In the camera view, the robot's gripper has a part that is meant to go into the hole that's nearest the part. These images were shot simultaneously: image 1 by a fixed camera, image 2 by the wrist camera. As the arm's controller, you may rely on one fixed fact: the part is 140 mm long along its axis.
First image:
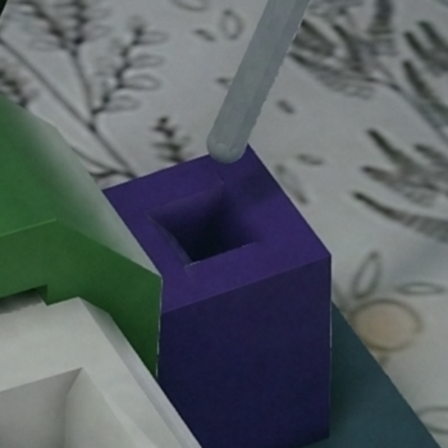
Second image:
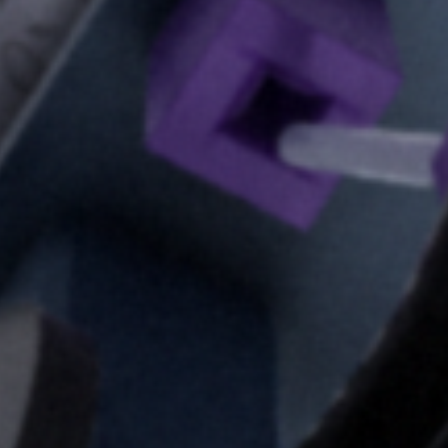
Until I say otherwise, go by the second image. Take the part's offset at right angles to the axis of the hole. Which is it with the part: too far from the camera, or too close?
Too close to the camera, 0.7 mm.

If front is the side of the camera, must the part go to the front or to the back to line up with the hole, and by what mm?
To the back, 0.7 mm.

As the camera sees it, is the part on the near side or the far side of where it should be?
the near side

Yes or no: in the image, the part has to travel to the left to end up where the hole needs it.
Yes

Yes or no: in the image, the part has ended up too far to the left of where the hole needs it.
No

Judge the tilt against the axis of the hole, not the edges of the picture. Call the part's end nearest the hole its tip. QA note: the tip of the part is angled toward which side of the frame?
Left

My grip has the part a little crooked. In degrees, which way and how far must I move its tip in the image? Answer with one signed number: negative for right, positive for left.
-14°

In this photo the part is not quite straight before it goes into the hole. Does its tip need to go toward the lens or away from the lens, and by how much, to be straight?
Toward the lens, 21°

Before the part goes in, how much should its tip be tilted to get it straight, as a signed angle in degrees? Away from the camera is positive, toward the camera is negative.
-21°
